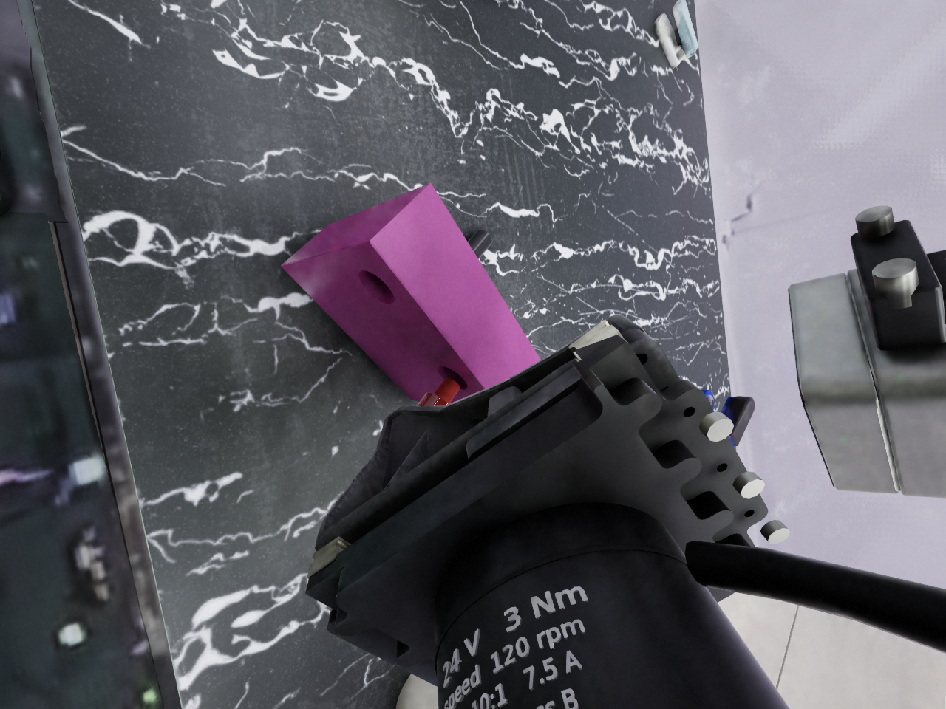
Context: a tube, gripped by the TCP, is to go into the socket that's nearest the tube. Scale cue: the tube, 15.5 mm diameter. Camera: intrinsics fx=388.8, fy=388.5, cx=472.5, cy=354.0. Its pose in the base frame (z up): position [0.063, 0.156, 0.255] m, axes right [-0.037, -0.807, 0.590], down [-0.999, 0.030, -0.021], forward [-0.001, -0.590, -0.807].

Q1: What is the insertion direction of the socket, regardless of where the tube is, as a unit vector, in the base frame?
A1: [0.71, -0.70, 0.00]
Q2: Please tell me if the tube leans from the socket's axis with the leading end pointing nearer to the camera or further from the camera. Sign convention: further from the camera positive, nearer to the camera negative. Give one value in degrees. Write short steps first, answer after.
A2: Leading end at [452, 383]
10 mm back along its center line: [441, 398]
If it were straight, that would be at [441, 398]
The difference has a component of 0.1 px nearer to the camera
At about 0.58 px/mm, that's 0.1 / 0.58 = 0.2 mm
Its back end leans asin(0.2 / 10) = 1° that way, so its leading end points further from the camera
Answer: 1
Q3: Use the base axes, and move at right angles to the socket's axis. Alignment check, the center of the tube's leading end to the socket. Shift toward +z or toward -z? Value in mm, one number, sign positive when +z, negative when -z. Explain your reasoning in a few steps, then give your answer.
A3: Move to the right ≈ -1.9 mm, along [-0.62, -0.63, 0.46]
Move further from the camera ≈ 3.4 mm, along [-0.32, -0.33, -0.89]
z: -1.9 × 0.46 + 3.4 × -0.89 = -3.9 mm
Answer: -3.9
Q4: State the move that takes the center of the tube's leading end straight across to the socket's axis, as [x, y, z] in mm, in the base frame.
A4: [0.1, 0.1, -3.9]
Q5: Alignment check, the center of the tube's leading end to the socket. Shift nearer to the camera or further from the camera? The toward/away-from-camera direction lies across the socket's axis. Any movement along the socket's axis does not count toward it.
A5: further
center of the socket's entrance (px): [452, 377]
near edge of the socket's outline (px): [455, 372]
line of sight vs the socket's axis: 70°
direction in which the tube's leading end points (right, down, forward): [0.53, -0.73, 0.43]
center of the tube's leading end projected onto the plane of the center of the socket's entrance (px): [456, 378]
